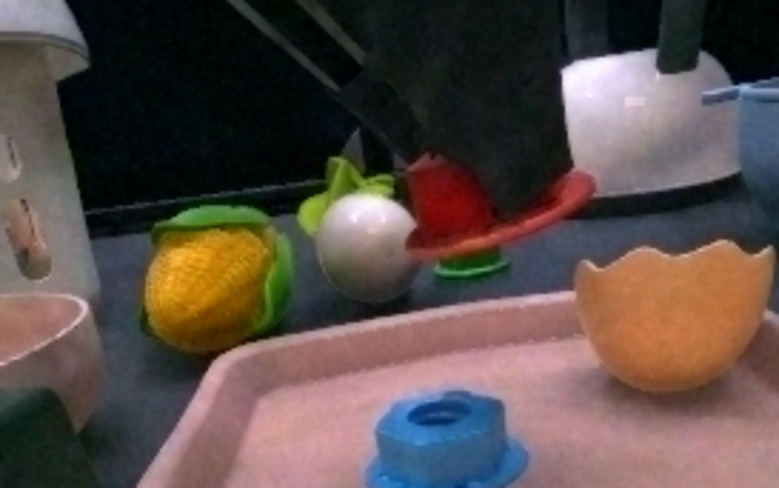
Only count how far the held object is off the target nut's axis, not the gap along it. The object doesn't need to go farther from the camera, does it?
No, it doesn't.

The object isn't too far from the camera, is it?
Yes, it is.

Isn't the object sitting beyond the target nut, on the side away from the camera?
Yes

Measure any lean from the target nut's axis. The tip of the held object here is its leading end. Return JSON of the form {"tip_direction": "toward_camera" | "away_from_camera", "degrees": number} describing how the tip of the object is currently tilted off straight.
{"tip_direction": "away_from_camera", "degrees": 3}

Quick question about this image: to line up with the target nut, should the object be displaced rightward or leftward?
It should be displaced leftward.

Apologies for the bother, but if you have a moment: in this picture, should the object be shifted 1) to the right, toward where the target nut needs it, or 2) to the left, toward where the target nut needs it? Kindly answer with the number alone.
2

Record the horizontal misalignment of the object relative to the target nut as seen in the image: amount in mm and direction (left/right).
14.7 mm right

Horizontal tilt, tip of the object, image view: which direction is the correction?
Left

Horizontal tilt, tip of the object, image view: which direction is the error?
Right

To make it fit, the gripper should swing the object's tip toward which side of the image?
Left
